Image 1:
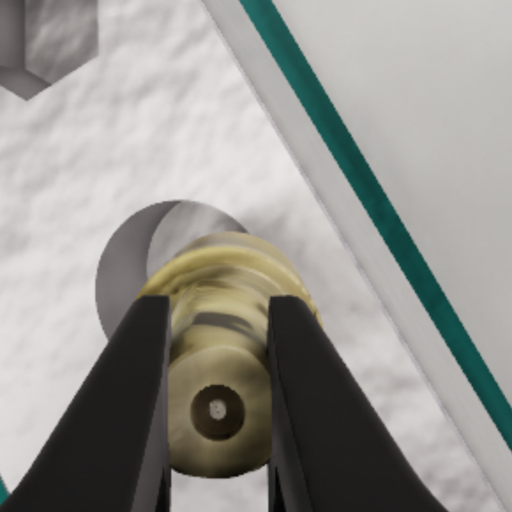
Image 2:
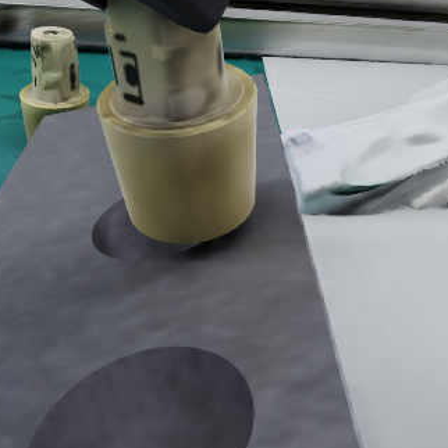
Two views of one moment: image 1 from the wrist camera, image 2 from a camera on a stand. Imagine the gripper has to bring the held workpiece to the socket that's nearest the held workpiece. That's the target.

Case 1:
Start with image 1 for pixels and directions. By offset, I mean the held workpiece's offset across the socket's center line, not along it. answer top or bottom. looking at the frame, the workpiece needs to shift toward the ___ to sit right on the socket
top
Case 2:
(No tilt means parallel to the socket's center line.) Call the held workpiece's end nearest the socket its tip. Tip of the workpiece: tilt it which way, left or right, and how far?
10° to the right
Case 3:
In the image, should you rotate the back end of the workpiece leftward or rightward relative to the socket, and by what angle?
Leftward, 10°
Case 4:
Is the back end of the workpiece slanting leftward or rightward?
It slants rightward.
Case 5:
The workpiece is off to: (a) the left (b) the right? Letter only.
b
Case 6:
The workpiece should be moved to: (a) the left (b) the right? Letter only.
a
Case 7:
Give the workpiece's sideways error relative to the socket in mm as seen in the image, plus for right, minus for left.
+7 mm
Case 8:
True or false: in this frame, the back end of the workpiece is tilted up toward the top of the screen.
False
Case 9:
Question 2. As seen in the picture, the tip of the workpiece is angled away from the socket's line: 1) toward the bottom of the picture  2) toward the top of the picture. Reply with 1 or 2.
2
